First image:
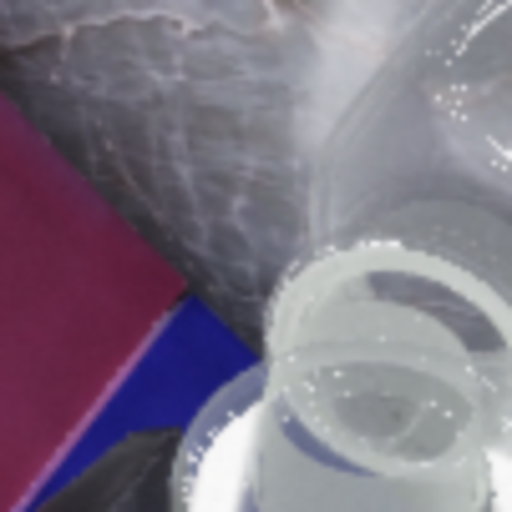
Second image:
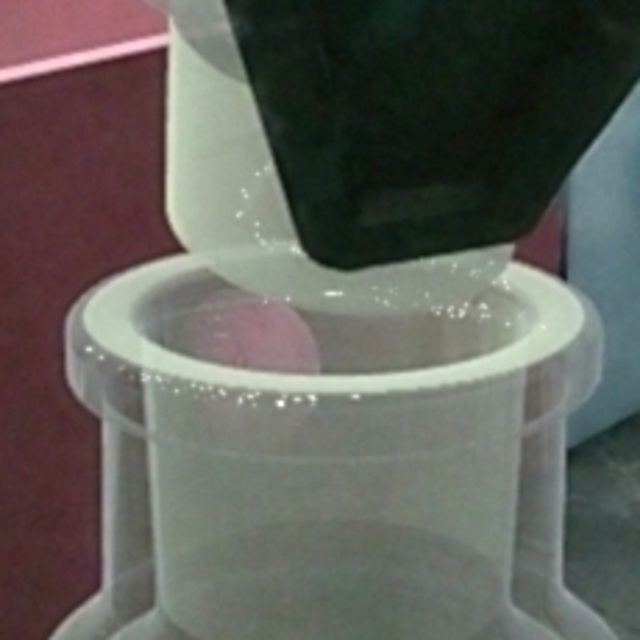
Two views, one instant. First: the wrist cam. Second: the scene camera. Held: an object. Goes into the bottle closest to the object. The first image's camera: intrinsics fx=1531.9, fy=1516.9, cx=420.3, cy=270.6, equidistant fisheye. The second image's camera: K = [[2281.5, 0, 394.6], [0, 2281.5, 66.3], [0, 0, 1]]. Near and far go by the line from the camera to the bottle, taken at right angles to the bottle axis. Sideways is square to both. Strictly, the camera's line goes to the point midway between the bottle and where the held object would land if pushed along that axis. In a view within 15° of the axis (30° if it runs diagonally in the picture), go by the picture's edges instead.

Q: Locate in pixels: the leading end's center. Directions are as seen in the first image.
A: (372, 391)
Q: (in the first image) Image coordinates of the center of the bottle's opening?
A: (405, 369)
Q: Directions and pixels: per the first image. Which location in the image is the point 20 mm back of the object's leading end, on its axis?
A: (369, 501)
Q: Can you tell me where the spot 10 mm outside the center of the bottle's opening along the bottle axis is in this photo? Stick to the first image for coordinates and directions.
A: (377, 423)
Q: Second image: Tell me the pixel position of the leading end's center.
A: (341, 215)
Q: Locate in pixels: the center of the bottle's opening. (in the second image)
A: (335, 309)
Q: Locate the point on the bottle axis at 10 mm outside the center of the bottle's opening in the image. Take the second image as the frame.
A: (335, 156)
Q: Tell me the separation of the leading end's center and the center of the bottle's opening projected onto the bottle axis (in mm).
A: 5.6 mm
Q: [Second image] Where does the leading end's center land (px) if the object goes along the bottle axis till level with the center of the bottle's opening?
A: (341, 300)
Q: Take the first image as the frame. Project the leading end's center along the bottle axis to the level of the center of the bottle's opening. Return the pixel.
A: (389, 362)
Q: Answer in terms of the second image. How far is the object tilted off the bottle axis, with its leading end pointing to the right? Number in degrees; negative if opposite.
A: -7
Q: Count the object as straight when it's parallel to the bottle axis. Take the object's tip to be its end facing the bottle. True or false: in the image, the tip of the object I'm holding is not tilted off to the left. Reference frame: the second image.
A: False
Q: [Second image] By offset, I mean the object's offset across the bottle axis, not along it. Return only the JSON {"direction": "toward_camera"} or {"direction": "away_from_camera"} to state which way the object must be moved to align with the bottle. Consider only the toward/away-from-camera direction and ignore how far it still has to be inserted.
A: {"direction": "toward_camera"}
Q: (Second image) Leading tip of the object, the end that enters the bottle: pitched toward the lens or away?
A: Away
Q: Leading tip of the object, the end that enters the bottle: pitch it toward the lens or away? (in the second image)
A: Toward the lens
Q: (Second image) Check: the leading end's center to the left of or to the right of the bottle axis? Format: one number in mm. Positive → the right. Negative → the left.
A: +0.4
